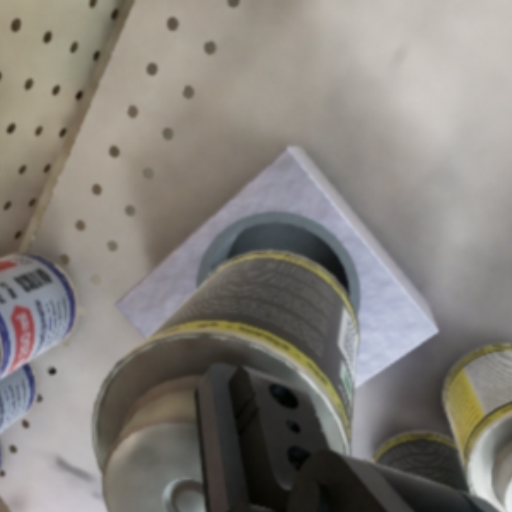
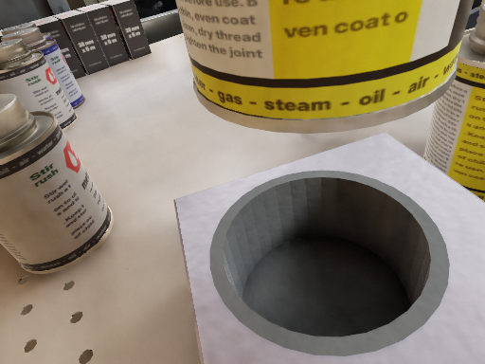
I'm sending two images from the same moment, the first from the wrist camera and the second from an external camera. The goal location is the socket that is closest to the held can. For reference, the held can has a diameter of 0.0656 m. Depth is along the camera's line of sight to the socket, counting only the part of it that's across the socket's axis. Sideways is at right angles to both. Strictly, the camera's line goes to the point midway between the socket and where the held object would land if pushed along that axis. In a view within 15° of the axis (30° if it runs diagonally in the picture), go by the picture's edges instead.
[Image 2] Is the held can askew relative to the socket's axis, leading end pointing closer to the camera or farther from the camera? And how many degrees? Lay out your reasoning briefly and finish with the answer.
If it were straight, the held can would be seen about 70° from end-on
It's seen about 68° from end-on
Its rear end leans 70 - 68 = 2° closer to the camera, so its leading end points farther from the camera
=> 2° farther

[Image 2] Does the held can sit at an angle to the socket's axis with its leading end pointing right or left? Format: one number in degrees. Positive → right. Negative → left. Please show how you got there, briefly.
Leading end at (313, 67)
10 mm back along its center line: (314, 28)
If it were straight, that would be at (312, 28)
The difference has a component of 1.9 px right
At about 4.12 px/mm, that's 1.9 / 4.12 = 0.5 mm
Its rear end leans asin(0.5 / 10) = 3° that way, so its leading end points left
=> -3

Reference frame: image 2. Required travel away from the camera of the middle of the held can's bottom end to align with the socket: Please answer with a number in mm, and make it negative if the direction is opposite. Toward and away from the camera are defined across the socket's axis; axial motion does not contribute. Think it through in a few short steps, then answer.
Image 2: leading end at (313, 67), socket at (318, 238)
Image 1: leading end at (272, 333), socket at (275, 295)
Let g be the gap along the axis, d the offset away from image 2's camera, and s the offset to the right in image 2
s ≈ 0.7 mm
In image 2 it looks 45.5 mm out along the axis: 0.65 g + 0.76 d = 45.5
In image 1 it looks 13.1 mm out along the axis: 0.3 g - 0.68 d + 0.67 s = 13.1
Solving: g = 60.5 mm, d = 8.1 mm
=> -8.1
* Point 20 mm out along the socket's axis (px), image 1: (269, 306)
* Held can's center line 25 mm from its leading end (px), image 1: (259, 361)
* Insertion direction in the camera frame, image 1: [0.19, -0.28, 0.94]
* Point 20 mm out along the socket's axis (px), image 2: (316, 198)
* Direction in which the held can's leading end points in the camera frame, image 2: [0.13, 0.75, 0.64]
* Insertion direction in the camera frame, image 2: [0.18, 0.77, 0.61]
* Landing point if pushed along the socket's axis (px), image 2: (319, 221)
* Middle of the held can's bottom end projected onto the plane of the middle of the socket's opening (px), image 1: (292, 292)
